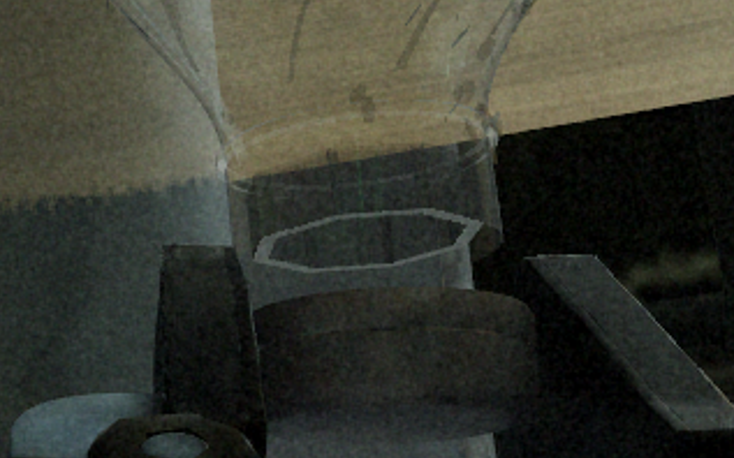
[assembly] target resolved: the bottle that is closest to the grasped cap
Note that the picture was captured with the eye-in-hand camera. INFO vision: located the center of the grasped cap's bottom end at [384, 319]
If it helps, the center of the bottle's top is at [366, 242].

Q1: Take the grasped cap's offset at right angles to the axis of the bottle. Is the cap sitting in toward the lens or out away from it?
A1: out

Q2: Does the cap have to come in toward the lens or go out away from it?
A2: in

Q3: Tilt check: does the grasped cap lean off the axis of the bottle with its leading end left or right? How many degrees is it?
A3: right, 4°

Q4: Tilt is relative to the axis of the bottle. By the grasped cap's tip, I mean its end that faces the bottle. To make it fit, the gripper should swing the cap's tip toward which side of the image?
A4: Left

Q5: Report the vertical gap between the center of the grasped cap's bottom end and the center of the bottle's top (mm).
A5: 7 mm

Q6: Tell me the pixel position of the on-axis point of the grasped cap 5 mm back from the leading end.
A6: [387, 374]

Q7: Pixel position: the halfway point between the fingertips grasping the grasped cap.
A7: [369, 342]

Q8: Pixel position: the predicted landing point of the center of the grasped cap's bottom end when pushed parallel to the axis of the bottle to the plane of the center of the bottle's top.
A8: [375, 247]

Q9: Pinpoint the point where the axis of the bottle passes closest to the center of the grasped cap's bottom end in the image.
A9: [375, 314]
